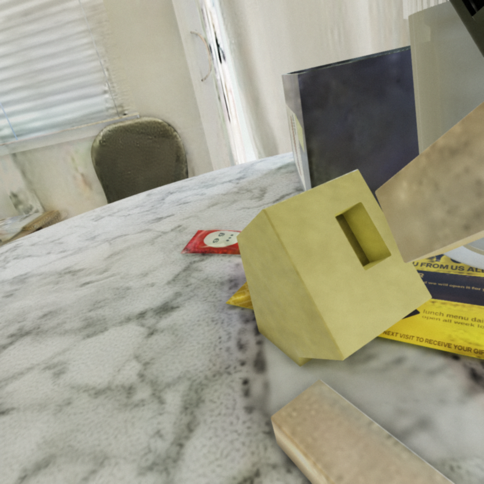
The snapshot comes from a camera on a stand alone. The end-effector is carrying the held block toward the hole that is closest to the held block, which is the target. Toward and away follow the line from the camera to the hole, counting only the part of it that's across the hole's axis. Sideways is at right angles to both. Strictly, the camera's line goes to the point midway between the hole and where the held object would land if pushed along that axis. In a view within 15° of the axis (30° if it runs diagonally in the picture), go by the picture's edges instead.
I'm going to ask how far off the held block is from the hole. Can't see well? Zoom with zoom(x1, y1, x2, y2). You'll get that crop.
zoom(224, 130, 484, 390)
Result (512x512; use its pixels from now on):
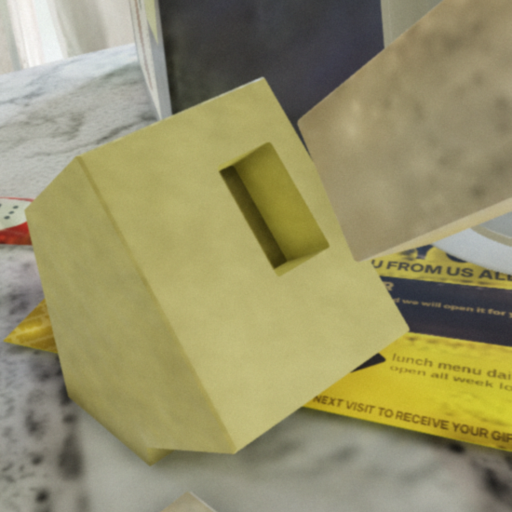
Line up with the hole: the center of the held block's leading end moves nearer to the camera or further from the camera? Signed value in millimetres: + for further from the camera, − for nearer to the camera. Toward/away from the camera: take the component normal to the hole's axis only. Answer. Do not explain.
8.0
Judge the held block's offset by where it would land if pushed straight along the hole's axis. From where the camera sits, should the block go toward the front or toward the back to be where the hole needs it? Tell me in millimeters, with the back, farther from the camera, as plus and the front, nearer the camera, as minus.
+8.0 mm
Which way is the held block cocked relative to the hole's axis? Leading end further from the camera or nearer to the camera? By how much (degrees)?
further, 2.9°
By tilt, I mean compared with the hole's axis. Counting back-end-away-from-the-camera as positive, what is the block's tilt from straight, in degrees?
-2.9 degrees
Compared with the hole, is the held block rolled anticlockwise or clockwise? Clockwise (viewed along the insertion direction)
clockwise
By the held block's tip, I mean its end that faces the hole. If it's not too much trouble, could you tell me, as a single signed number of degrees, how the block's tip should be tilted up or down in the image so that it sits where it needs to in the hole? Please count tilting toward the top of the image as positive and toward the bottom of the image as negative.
+4.8°
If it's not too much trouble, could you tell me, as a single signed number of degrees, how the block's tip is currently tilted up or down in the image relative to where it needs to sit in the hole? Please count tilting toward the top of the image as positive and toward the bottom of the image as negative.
-4.8°
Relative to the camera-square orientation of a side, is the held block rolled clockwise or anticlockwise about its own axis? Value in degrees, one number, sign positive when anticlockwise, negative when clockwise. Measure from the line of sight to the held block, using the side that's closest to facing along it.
-14.9
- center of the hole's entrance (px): (273, 207)
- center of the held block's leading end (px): (360, 182)
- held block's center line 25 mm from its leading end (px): (489, 106)
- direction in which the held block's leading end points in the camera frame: [-0.21, 0.33, 0.92]
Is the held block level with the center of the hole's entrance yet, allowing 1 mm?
no
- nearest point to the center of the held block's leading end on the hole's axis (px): (386, 153)
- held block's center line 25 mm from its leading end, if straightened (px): (504, 118)
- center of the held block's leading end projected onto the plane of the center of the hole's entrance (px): (250, 231)
